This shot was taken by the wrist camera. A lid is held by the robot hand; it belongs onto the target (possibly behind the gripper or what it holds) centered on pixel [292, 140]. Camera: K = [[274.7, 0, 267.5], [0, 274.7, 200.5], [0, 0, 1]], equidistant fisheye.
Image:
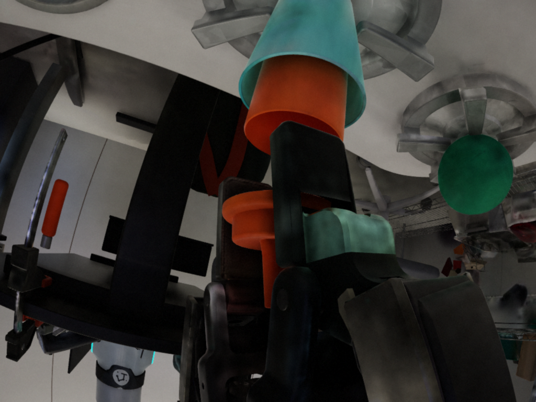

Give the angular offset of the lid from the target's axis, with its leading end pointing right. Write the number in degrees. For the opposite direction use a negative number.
-8
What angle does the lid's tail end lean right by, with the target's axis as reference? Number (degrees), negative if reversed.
+8
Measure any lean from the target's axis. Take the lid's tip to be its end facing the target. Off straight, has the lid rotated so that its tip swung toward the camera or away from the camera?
Away from the camera
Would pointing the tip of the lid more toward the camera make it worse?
No
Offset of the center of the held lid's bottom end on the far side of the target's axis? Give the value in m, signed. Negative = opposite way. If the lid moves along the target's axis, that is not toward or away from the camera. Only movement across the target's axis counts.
-0.0003
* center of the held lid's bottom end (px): [279, 210]
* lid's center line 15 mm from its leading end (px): [277, 258]
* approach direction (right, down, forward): [0.18, -0.94, 0.29]
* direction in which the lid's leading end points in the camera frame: [0.05, -0.94, 0.33]
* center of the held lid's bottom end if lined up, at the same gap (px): [280, 211]
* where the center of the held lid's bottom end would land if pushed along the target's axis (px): [291, 139]
